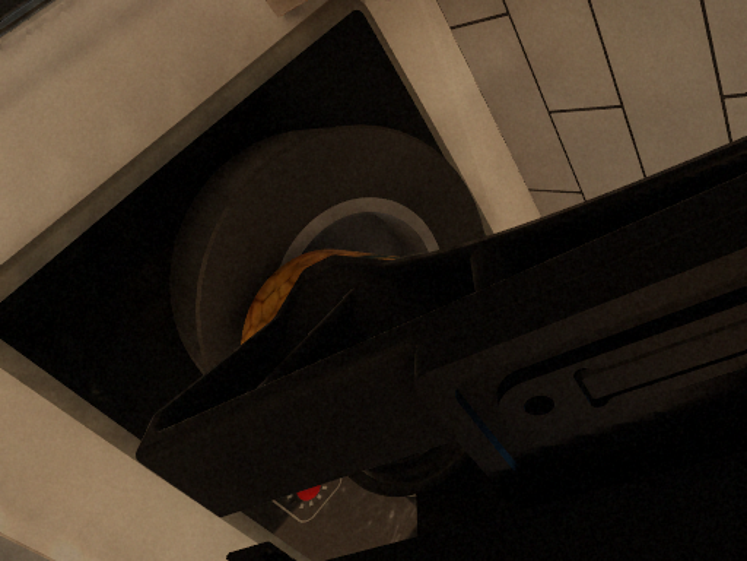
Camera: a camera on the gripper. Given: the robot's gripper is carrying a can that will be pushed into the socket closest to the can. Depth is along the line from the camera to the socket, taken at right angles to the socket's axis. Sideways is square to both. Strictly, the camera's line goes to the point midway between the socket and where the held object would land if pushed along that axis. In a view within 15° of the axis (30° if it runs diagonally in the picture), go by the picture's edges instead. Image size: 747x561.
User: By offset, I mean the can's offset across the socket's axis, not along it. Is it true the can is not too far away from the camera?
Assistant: Yes
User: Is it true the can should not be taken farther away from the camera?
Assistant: No
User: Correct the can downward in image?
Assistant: No
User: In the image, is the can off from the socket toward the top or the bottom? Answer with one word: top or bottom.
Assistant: bottom
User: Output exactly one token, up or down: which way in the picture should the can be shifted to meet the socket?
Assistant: up
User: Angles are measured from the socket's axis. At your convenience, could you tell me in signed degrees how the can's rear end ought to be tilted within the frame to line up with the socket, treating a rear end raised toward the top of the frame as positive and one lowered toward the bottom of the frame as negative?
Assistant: -6°
